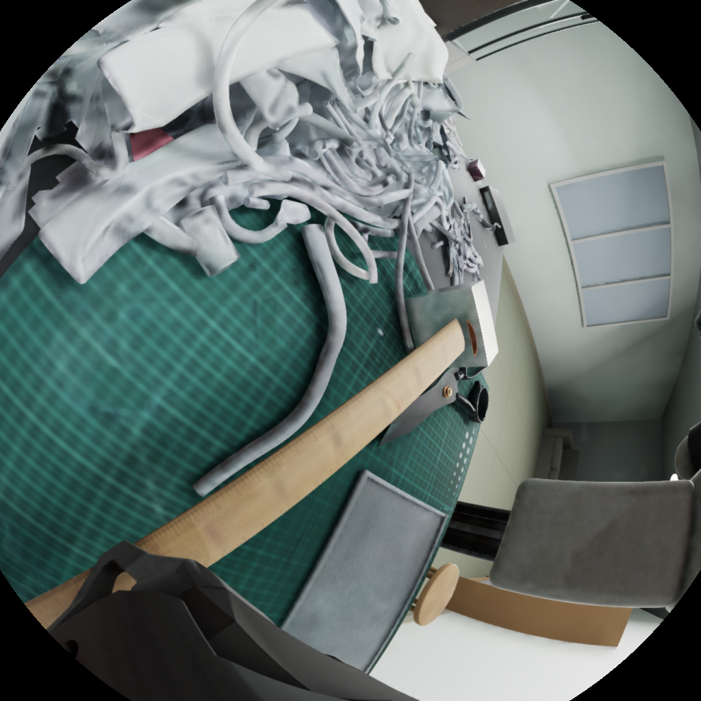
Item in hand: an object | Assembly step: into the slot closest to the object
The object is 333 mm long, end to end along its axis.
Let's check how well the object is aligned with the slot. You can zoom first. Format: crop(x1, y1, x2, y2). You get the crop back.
crop(370, 280, 500, 410)
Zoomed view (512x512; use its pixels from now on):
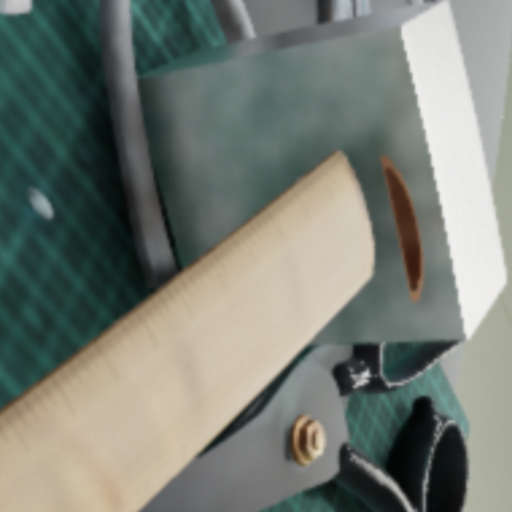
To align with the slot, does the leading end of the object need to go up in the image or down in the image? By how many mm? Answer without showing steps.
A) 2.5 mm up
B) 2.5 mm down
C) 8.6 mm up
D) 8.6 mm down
D
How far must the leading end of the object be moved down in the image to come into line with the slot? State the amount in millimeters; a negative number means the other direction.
8.6
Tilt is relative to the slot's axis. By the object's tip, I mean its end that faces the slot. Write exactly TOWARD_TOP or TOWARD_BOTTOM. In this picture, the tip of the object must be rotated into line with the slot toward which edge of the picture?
TOWARD_BOTTOM
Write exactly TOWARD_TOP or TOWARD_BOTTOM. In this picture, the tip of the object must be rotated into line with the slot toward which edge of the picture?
TOWARD_BOTTOM
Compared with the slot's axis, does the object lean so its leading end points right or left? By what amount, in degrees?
Right, 1.7 degrees
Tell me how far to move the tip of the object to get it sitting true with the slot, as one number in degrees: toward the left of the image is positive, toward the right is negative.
1.7°
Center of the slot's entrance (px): [407, 229]
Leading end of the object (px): [360, 213]
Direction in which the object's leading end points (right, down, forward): [0.68, -0.41, 0.60]
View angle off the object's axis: 32.8 degrees
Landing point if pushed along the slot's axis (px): [391, 184]
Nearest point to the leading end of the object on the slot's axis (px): [377, 261]
